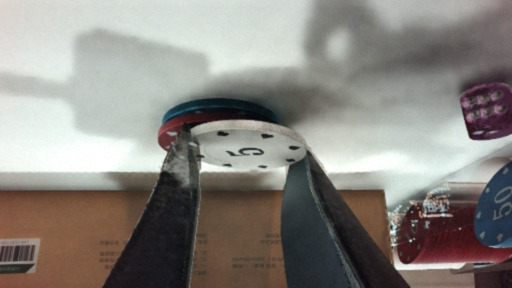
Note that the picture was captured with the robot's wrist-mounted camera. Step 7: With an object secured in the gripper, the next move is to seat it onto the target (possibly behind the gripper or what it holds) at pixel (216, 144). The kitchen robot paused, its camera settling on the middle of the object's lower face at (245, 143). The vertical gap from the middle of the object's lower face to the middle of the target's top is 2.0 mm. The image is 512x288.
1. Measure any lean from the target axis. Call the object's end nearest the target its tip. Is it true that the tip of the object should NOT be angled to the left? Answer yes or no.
no
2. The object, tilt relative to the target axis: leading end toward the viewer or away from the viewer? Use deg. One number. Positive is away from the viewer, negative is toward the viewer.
-1
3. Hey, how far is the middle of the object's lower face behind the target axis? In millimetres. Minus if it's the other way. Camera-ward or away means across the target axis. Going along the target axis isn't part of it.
-6.7
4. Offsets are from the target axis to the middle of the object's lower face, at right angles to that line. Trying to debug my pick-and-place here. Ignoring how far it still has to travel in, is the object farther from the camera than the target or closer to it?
Closer
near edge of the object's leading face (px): (248, 119)
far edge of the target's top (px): (218, 163)
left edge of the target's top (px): (157, 144)
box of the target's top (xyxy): [157, 121, 274, 163]
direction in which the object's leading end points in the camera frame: [0.04, -0.94, 0.34]
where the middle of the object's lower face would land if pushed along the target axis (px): (245, 137)
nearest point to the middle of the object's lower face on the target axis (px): (216, 150)
